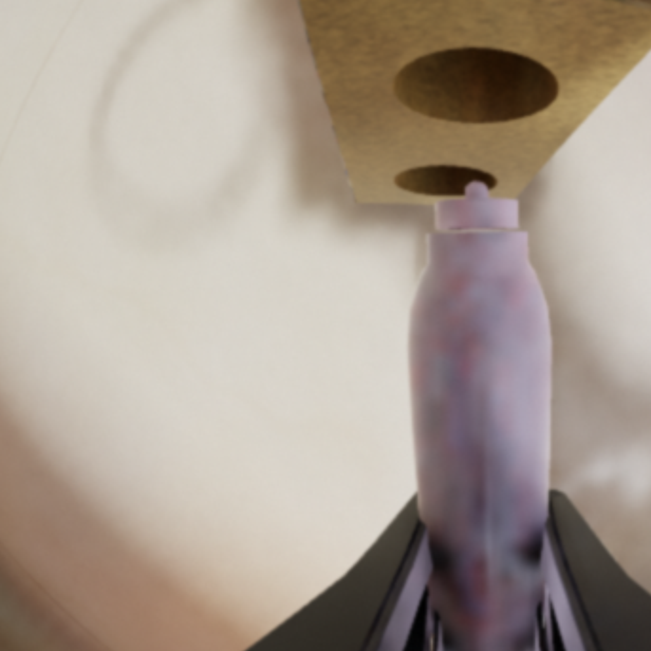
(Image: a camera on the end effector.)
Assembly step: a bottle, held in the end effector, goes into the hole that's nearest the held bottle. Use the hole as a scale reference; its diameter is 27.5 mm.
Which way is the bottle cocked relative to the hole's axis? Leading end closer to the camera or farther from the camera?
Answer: Closer
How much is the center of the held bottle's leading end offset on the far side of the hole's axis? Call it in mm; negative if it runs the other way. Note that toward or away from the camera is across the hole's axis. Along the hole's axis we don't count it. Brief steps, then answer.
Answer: Leading end at (476, 181), hole at (475, 90)
Gap along the axis ≈ 16.8 mm
Pushed straight in, it lands at (478, 85)
Its miss has a component of 4.8 px closer to the camera
Scale that way ≈ 2.76 px/mm
Offset = 4.8 / 2.76 = 1.7 mm
Final answer: -1.7
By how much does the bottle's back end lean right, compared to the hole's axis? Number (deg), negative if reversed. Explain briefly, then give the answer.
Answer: Leading end at (476, 181)
50 mm back along its center line: (482, 481)
If it were straight, that would be at (473, 504)
The difference has a component of 9.6 px right
At about 6.08 px/mm, that's 9.6 / 6.08 = 1.6 mm
Its back end leans asin(1.6 / 50) = 2° that way, so its leading end points left
Final answer: +2
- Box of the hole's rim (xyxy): [392, 47, 558, 123]
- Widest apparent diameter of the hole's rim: 166 px
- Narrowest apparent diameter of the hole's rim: 75 px
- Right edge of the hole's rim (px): (558, 94)
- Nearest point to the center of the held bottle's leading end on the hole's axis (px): (473, 184)
